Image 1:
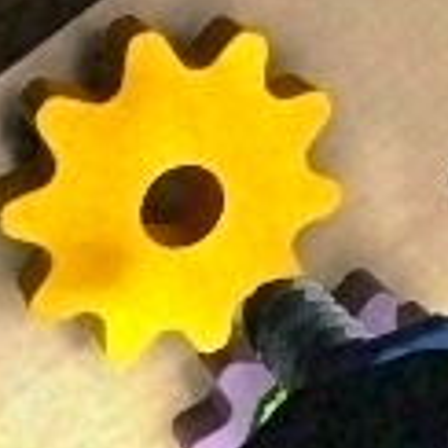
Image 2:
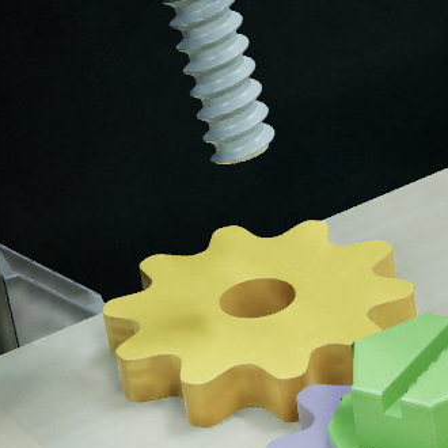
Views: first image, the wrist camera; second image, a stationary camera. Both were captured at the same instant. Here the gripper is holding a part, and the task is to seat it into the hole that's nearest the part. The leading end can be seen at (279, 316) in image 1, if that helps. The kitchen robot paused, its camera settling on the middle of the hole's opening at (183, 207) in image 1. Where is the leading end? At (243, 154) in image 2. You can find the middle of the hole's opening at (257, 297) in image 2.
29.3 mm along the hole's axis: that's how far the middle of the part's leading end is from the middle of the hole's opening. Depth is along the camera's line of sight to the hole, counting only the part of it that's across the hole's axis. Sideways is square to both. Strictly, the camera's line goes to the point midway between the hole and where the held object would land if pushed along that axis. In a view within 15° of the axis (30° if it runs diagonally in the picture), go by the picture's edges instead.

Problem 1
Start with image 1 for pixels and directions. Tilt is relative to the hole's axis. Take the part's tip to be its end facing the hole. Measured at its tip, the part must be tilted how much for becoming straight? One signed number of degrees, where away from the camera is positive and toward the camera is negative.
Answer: -12°

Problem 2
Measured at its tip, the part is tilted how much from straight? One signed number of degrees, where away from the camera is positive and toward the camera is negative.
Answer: +12°

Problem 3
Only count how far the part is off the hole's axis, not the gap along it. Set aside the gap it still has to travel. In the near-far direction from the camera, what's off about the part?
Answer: It's too far from the camera.

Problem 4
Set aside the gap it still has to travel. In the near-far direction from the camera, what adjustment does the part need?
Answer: Move it nearer the camera.

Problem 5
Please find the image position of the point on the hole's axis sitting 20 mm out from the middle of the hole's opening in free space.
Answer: (239, 266)

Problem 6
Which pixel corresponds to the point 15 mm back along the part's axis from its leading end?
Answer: (321, 363)

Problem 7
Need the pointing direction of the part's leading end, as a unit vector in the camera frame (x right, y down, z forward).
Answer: [-0.25, -0.35, 0.90]

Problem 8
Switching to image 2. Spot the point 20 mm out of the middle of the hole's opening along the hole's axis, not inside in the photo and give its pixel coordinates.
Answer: (241, 196)

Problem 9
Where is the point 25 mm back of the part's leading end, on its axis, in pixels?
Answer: (201, 13)

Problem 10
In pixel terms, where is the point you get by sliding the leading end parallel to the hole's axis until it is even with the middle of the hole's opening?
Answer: (266, 304)

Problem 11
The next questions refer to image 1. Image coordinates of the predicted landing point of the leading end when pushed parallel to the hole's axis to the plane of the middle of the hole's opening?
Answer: (193, 224)
